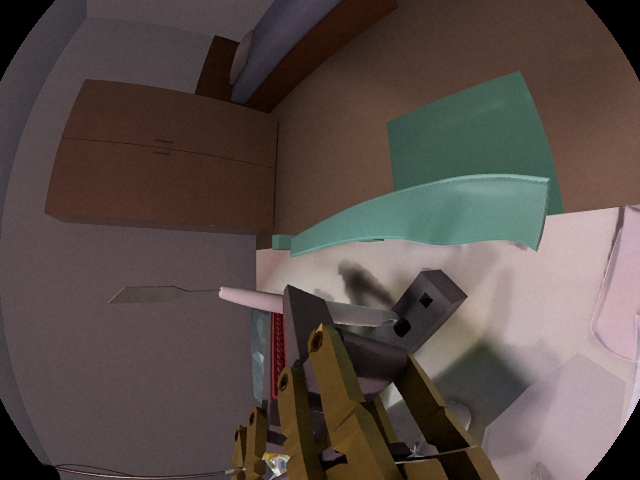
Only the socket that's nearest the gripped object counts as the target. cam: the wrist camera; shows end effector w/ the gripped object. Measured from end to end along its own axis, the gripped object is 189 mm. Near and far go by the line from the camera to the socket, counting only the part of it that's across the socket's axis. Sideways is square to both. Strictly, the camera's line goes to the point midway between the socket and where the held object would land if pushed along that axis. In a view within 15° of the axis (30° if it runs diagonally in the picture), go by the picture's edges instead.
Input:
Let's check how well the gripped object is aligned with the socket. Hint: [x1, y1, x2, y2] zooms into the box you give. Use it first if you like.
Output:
[320, 270, 420, 370]
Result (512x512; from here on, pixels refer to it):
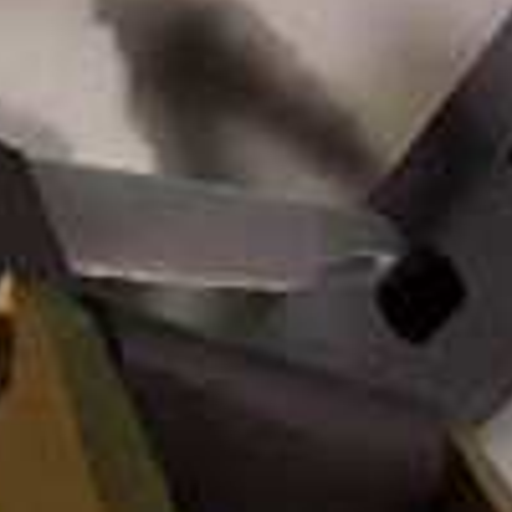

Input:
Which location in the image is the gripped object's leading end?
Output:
(385, 252)

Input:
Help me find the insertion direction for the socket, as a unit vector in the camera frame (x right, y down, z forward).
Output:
[0.79, 0.06, 0.61]

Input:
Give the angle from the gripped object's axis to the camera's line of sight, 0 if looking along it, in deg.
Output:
35.5

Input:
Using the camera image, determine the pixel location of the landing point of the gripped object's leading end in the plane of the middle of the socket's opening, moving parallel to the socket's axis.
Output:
(398, 248)

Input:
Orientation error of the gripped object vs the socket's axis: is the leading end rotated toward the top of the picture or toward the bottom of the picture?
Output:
Down

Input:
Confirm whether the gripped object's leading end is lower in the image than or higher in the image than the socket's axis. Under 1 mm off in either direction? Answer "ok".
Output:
Higher

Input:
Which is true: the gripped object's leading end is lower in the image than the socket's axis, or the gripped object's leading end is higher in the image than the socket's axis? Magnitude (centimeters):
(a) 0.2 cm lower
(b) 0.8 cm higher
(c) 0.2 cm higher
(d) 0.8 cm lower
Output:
b
